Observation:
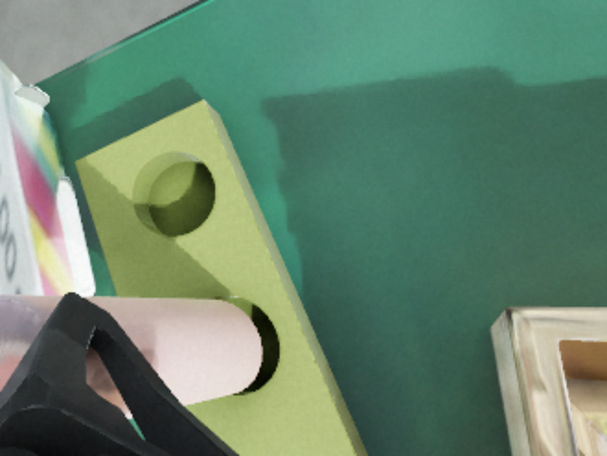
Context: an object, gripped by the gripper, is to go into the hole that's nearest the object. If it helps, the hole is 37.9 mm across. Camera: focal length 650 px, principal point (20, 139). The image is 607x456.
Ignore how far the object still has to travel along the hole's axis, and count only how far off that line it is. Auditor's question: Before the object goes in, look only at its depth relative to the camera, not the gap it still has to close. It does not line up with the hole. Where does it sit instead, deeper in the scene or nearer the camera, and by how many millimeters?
Deeper in the scene, 3.2 mm
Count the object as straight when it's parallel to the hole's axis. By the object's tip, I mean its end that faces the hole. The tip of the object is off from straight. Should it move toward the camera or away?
away
